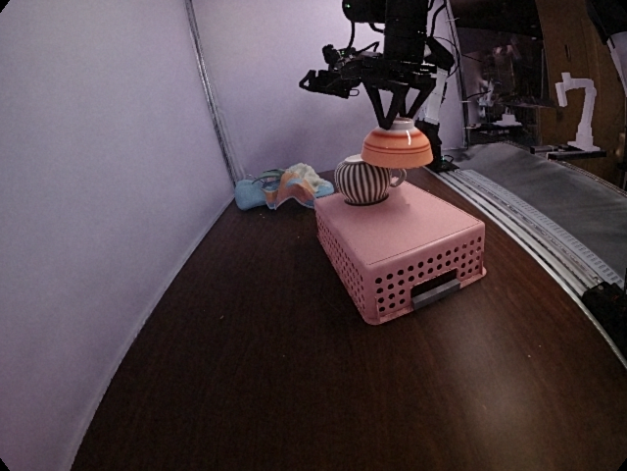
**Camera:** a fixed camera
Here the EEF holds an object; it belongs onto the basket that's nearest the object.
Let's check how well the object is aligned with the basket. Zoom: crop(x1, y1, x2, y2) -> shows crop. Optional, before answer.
crop(280, 30, 610, 360)
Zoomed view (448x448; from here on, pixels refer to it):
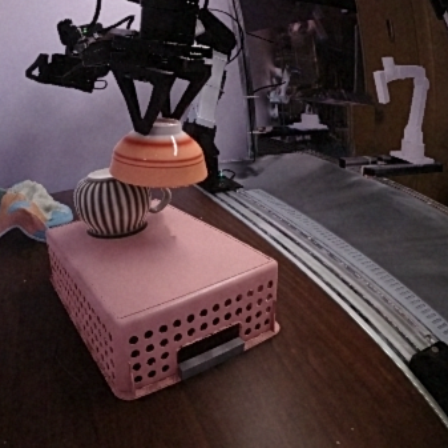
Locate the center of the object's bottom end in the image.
x=158, y=170
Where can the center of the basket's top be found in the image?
x=144, y=241
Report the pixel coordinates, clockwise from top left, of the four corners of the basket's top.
x=45, y=229, x=157, y=198, x=278, y=261, x=116, y=323
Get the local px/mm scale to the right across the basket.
0.8
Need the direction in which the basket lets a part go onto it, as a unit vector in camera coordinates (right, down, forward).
[0.21, 0.86, 0.46]
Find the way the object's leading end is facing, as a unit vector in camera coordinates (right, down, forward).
[0.12, 0.82, 0.56]
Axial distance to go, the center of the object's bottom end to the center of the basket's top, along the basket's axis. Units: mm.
80.3 mm
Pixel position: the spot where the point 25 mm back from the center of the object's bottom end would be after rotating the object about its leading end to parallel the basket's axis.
x=155, y=150
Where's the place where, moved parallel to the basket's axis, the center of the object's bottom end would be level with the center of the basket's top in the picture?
x=164, y=234
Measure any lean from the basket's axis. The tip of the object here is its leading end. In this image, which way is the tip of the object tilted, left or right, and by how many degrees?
Left, 6.5 degrees
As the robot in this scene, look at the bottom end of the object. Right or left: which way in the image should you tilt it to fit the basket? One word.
right
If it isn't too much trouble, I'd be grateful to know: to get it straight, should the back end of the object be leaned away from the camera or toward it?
Away
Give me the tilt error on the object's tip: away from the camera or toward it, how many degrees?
Away from the camera, 4.5°
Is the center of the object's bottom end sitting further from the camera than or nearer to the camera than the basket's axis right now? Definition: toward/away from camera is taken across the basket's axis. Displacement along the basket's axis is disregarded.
Further
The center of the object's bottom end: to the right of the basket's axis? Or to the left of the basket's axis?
Right
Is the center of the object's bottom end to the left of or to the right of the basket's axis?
Right
